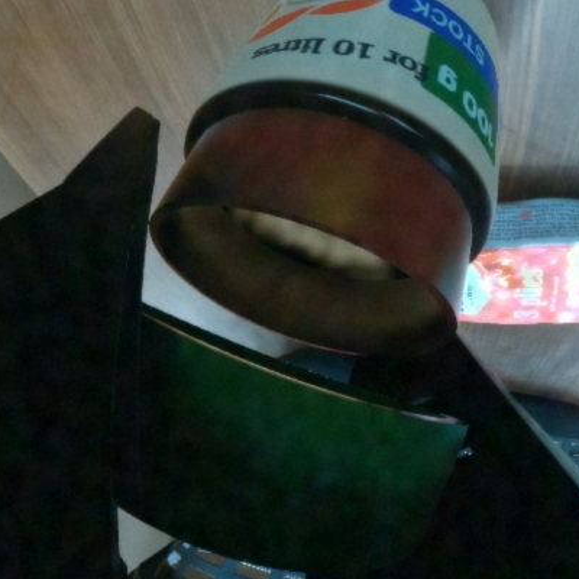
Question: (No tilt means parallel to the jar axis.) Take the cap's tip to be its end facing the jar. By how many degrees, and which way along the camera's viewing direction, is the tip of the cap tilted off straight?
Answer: 13° toward the camera
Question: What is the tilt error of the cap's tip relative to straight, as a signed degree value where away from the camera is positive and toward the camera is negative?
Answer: -13°
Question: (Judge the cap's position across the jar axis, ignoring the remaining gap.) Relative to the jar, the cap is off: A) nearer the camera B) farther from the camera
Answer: A
